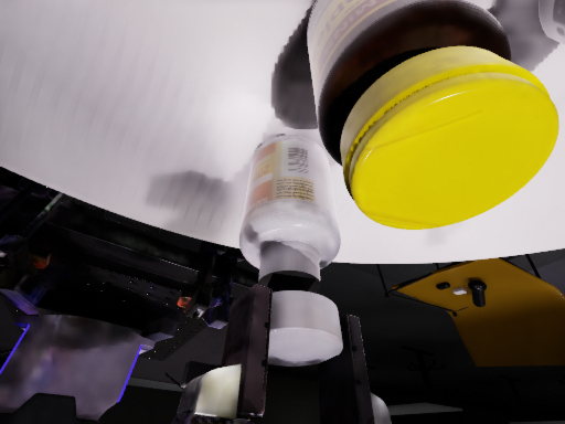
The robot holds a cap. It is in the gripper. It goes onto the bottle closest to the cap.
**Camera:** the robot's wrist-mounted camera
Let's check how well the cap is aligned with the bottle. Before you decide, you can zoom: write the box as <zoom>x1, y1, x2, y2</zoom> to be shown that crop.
<zoom>170, 220, 330, 380</zoom>
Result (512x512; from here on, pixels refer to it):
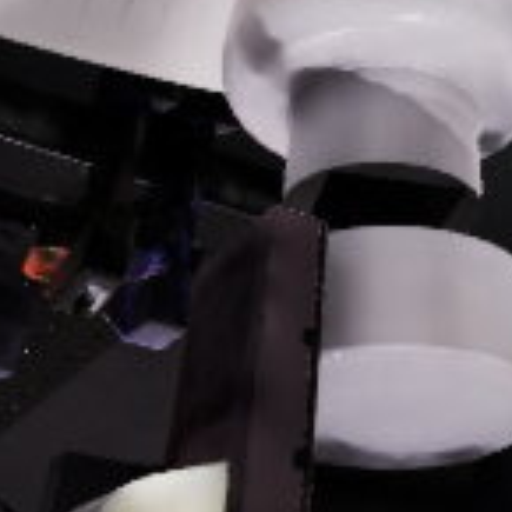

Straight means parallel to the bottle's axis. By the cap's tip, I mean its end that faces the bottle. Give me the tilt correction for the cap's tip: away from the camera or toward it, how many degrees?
Toward the camera, 5°

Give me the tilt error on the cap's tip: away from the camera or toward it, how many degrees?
Away from the camera, 5°

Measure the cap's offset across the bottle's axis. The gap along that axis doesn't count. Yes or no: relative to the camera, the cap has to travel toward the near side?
No

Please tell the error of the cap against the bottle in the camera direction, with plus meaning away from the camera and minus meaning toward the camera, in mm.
-7 mm

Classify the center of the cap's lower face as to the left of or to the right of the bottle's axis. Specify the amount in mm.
right, 1 mm

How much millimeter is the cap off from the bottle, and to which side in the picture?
1 mm to the right
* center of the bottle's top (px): (382, 211)
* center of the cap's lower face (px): (390, 302)
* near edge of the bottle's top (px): (381, 161)
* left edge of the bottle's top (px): (281, 210)
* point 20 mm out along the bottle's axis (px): (381, 346)
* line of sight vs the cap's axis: 64 degrees
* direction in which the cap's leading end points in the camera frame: [0.01, -0.68, 0.73]

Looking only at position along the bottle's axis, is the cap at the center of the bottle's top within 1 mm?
no
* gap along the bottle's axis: 16 mm
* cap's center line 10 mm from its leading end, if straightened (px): (390, 382)
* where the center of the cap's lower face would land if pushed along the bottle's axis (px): (390, 189)
